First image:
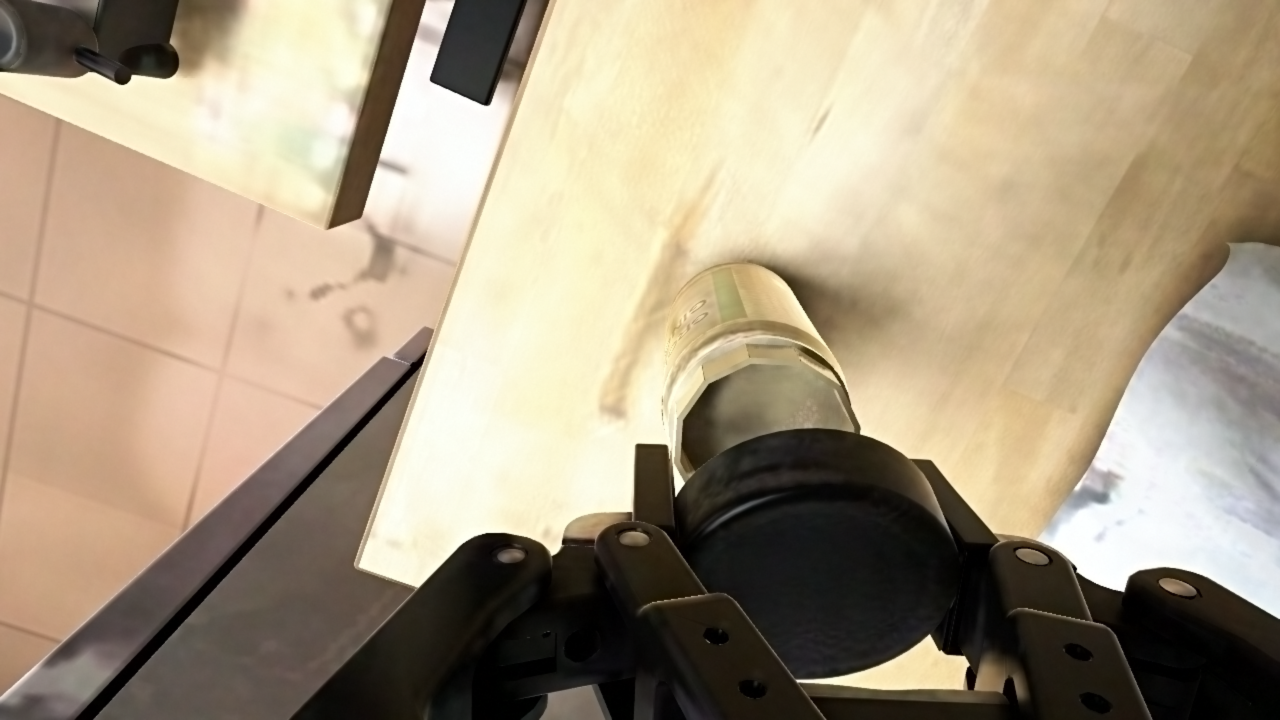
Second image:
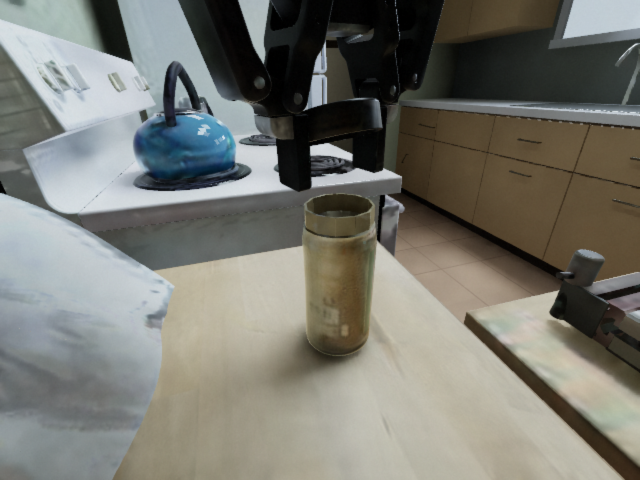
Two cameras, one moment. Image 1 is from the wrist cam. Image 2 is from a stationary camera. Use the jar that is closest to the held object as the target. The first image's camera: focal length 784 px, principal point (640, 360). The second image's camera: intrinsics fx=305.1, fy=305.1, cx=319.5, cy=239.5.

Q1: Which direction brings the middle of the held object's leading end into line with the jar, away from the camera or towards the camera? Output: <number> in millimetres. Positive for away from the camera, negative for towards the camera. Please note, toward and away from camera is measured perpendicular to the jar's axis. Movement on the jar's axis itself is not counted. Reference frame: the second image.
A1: 0.8

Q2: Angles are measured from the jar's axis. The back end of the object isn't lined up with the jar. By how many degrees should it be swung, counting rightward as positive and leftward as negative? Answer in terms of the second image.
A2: +9.8°

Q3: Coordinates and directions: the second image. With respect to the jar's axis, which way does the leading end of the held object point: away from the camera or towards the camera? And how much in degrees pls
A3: 11.1 deg towards

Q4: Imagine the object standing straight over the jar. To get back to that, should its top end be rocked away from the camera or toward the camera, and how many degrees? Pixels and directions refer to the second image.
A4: Toward the camera, 11.1 degrees.

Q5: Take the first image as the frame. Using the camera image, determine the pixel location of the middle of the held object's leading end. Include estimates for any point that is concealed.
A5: (799, 529)

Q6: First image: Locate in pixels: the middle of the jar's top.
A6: (766, 445)

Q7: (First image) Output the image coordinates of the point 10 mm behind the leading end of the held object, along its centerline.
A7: (807, 571)

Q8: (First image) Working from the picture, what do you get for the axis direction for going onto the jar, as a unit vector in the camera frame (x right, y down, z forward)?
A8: [0.02, -0.30, 0.95]

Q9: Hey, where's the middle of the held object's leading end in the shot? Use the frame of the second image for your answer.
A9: (338, 139)

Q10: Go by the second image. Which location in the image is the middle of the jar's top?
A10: (339, 204)

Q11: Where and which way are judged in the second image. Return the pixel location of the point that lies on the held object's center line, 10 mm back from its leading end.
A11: (334, 120)

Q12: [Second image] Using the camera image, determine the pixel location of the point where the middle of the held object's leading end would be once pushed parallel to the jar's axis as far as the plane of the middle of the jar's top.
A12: (337, 204)

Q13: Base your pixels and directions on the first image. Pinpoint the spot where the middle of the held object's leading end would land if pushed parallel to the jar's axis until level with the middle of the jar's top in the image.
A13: (770, 445)

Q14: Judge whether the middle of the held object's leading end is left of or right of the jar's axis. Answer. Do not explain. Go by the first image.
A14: right
